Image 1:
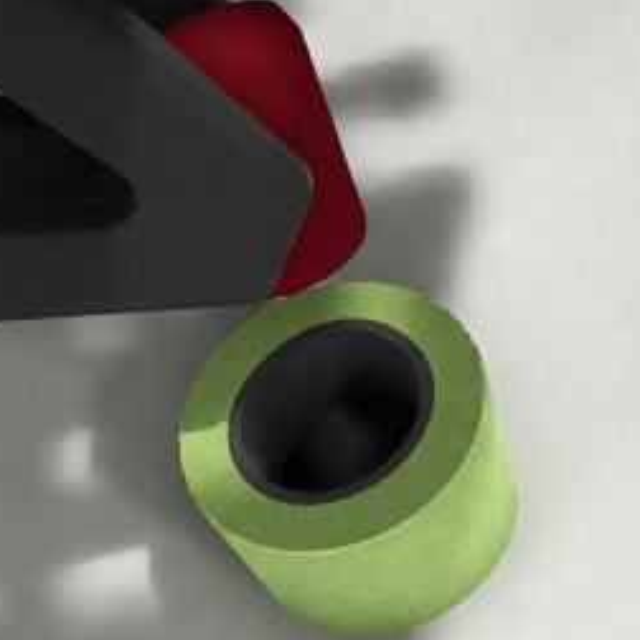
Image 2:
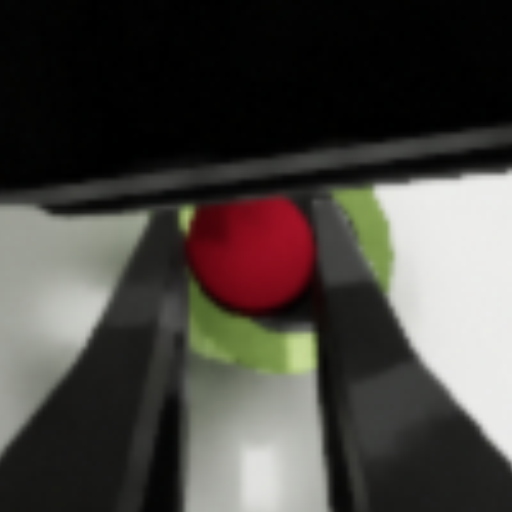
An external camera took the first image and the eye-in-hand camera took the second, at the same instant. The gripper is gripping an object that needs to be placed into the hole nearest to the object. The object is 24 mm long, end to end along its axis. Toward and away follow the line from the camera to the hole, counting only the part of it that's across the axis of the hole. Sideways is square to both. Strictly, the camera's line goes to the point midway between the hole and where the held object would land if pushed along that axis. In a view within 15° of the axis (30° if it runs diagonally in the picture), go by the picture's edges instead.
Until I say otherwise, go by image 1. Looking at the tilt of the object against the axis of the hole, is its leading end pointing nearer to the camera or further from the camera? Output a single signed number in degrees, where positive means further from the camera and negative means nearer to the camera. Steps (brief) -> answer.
If it were straight, the object would be seen about 46° from end-on
It's seen about 59° from end-on
Its rear end leans 59 - 46 = 13° further from the camera, so its leading end points nearer to the camera
So: -13
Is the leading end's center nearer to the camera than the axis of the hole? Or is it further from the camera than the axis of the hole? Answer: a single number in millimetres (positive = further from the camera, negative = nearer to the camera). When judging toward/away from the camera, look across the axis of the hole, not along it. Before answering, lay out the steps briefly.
Image 1: leading end at (288, 249), hole at (327, 406)
Image 2: leading end at (249, 254), hole at (289, 258)
Let g be the gap along the axis, d the offset away from image 1's camera, and s the offset to the right in image 1
s ≈ 4.0 mm
In image 1 it looks 16.8 mm out along the axis: 0.6 g + 0.8 d - 0.02 s = 16.8
In image 2 it looks -5.4 mm out along the axis: 0.35 g - 0.89 d - 0.28 s = -5.4
Solving: g = 14.2 mm, d = 10.4 mm
So: 10.4
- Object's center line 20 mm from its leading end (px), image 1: (222, 75)
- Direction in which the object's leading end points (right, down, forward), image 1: [0.26, 0.70, 0.67]
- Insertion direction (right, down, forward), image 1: [0.25, 0.50, 0.83]
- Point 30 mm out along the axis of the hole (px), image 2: (371, 254)
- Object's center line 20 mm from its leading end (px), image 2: (261, 252)
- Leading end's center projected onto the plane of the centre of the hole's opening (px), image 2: (220, 256)
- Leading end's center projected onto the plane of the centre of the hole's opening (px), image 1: (326, 328)
